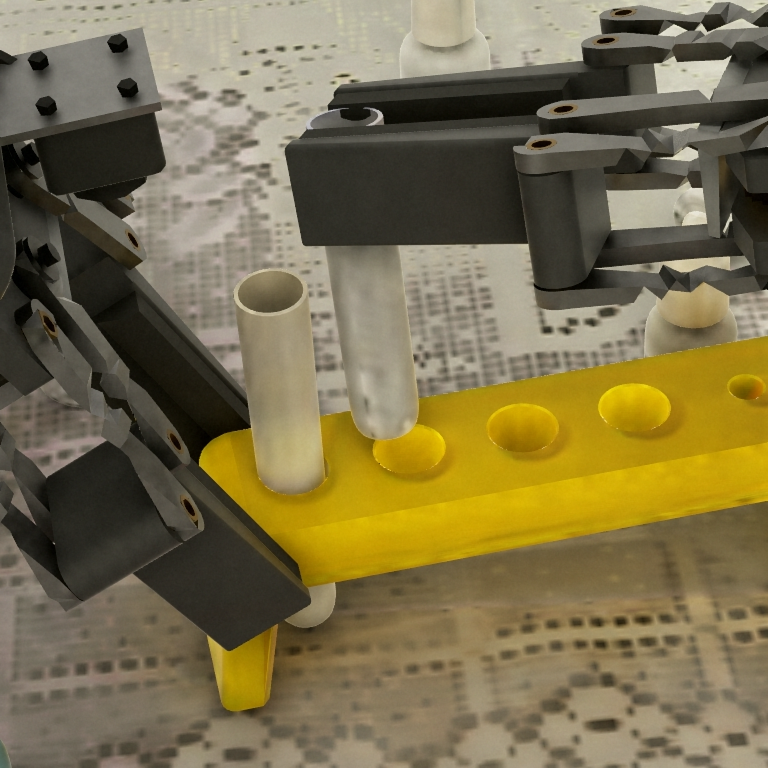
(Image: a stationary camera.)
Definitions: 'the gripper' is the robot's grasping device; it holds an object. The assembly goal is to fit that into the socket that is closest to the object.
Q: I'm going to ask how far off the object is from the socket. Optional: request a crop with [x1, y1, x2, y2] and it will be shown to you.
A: [160, 180, 530, 550]
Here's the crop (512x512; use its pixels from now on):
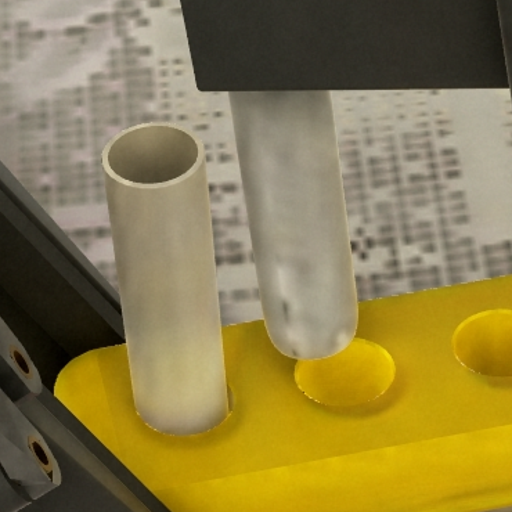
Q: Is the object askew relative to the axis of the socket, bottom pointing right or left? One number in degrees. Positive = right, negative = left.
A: 4
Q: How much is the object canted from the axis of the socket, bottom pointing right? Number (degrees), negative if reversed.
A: 4
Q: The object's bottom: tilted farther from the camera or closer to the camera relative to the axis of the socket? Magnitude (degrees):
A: 16° closer
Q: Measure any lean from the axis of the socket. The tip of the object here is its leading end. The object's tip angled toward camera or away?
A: toward
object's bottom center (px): x=315, y=347
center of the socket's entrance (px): x=344, y=371
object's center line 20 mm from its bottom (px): x=300, y=238
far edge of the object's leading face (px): x=315, y=329
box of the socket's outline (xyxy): [297, 339, 392, 403]
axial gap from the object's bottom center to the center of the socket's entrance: 5.1 mm
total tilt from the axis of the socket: 17°
